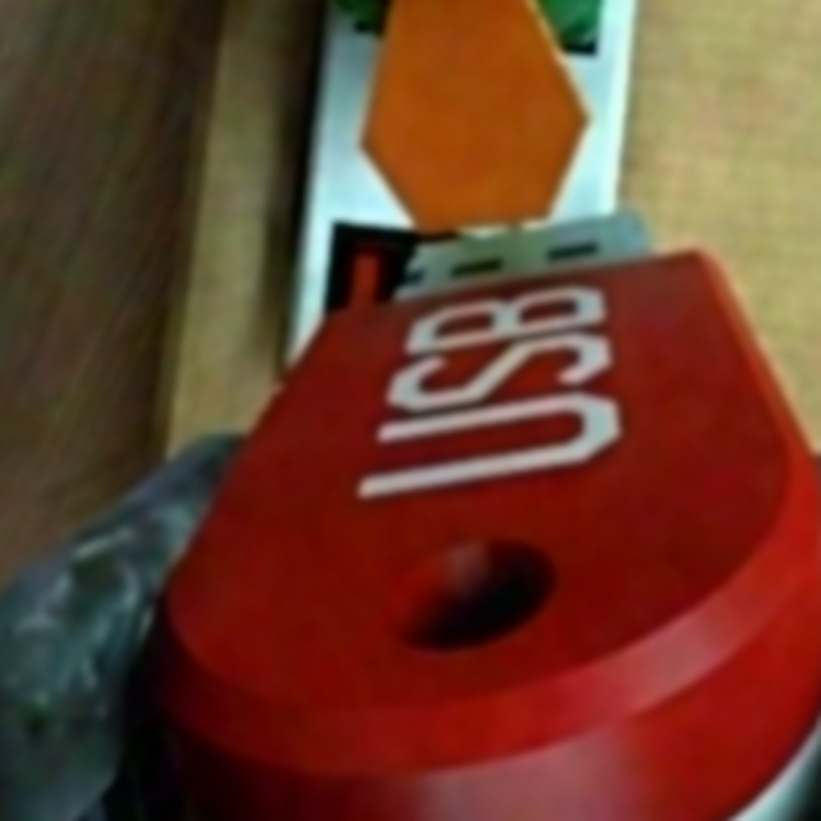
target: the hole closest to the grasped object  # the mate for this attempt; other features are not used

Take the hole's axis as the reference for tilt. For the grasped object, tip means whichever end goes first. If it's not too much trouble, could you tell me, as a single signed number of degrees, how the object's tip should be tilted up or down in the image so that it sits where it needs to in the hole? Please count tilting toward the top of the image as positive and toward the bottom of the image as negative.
-13°

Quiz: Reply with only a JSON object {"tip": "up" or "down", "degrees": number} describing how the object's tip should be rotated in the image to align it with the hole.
{"tip": "down", "degrees": 13}

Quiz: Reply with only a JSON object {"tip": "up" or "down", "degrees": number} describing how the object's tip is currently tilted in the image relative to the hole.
{"tip": "up", "degrees": 13}

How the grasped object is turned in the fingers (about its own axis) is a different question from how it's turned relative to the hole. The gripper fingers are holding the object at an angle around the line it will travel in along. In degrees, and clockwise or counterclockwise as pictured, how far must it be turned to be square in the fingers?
12 degrees, clockwise

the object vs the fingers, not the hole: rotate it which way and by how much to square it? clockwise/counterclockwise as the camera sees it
clockwise, 12°

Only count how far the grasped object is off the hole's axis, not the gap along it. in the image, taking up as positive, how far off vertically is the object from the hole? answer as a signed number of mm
+7 mm

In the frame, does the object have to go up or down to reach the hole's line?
It has to go down in the frame.

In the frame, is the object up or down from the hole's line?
It's up from the line in the frame.

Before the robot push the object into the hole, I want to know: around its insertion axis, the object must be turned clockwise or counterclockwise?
Clockwise

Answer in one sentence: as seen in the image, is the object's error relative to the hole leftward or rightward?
Its error is rightward.

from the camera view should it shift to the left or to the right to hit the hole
to the left
